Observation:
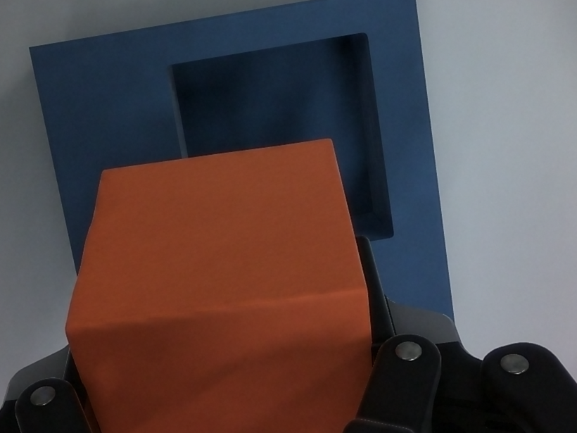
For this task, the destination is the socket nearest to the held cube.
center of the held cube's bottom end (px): (233, 248)
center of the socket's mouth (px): (282, 153)
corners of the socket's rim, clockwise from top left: (165, 65), (367, 31), (394, 237), (202, 269)
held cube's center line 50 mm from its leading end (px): (238, 383)
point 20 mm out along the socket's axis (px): (288, 165)
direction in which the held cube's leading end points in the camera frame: [-0.03, -0.53, 0.85]

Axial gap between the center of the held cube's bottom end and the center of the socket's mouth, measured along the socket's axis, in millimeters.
Can't tell exactly from nearly end-on: about 16 to 42 mm. A look from the side would help.
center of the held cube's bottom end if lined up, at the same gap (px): (291, 169)
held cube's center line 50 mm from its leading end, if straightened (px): (240, 312)
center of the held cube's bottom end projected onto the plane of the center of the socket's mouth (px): (231, 225)

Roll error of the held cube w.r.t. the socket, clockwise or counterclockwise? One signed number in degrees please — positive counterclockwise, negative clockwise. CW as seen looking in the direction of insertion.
-0.3

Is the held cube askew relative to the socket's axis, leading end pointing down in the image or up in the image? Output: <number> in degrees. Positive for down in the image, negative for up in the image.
-21.1

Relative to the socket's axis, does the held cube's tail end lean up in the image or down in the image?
down

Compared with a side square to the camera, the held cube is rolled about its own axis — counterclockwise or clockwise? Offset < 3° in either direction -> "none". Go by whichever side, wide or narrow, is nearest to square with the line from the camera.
counterclockwise

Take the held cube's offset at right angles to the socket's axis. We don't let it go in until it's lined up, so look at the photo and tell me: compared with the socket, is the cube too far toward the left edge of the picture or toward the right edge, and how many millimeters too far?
Toward the left edge, 15.5 mm

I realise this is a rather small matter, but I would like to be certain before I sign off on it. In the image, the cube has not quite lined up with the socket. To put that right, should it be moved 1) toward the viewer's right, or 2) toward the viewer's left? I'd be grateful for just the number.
1

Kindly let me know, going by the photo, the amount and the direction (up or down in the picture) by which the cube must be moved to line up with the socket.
Up, 22.1 mm

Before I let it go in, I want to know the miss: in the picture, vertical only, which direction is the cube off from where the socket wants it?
Down
